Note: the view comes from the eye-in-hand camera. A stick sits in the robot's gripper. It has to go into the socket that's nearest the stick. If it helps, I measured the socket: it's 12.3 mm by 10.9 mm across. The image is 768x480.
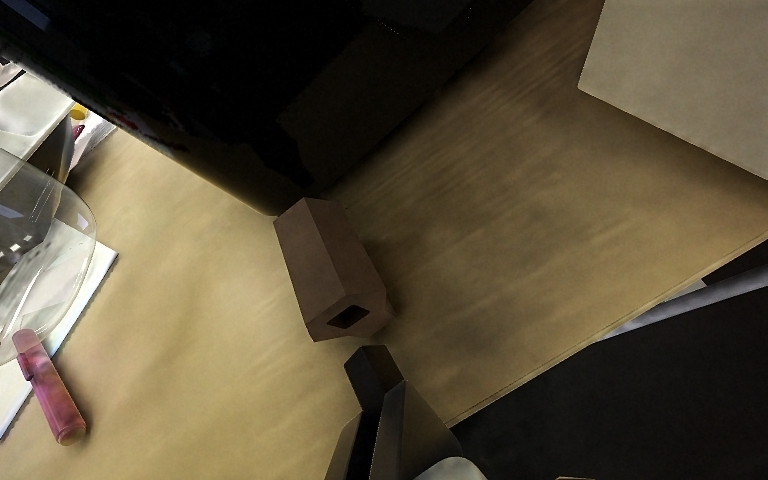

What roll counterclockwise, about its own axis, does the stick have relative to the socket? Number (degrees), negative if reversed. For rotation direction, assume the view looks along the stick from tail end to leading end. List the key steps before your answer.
Across its leading end, its midline runs from (355, 363) to (373, 343)
Matched to the socket, that would run from (351, 363) to (376, 343)
So it's rolled about 17° counterclockwise
=> 17
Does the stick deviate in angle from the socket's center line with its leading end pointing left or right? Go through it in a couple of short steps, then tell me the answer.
Leading end at (364, 353)
10 mm back along its center line: (380, 385)
If it were straight, that would be at (378, 386)
The difference has a component of 2.2 px right
At about 3.72 px/mm, that's 2.2 / 3.72 = 0.6 mm
Its tail end leans asin(0.6 / 10) = 3° that way, so its leading end points left
=> left
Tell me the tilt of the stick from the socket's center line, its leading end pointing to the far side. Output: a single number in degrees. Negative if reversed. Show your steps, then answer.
If it were straight, the stick would be seen about 73° from end-on
It's seen about 69° from end-on
Its tail end leans 73 - 69 = 4° to the near side, so its leading end points to the far side
=> 4
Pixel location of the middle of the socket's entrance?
(349, 317)
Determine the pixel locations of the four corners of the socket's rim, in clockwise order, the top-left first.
(324, 323), (352, 303), (371, 311), (346, 329)
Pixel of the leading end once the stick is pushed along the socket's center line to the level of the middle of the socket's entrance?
(349, 317)
